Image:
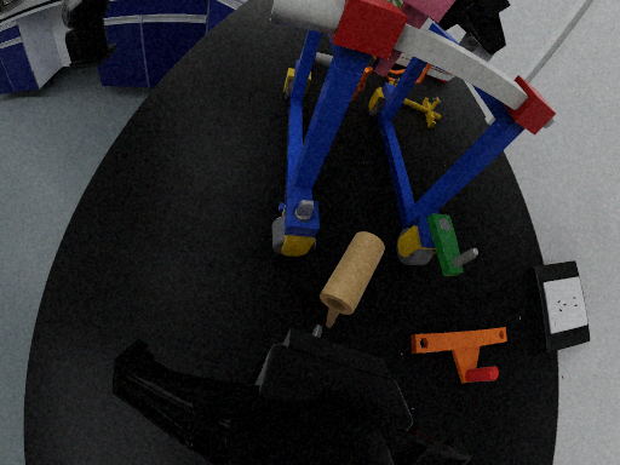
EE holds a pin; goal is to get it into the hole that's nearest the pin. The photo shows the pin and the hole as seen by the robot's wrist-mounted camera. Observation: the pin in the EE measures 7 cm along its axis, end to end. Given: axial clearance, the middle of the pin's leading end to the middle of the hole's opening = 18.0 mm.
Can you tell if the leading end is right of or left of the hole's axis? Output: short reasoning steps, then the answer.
Leading end at (319, 325), hole at (335, 304)
Gap along the axis ≈ 18.0 mm
Pushed straight in, it lands at (331, 305)
Its miss has a component of 3.6 px left
Scale that way ≈ 1.37 px/mm
Offset = 3.6 / 1.37 = 2.6 mm
Final answer: left
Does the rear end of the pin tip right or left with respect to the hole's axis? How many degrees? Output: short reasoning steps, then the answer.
Leading end at (319, 325)
10 mm back along its center line: (315, 338)
If it were straight, that would be at (312, 337)
The difference has a component of 3.0 px right
At about 1.42 px/mm, that's 3.0 / 1.42 = 2.1 mm
Its rear end leans asin(2.1 / 10) = 12° that way, so its leading end points left
Final answer: 12° right
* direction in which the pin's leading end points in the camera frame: [0.30, -0.76, 0.57]
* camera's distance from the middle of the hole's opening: 19.5 cm
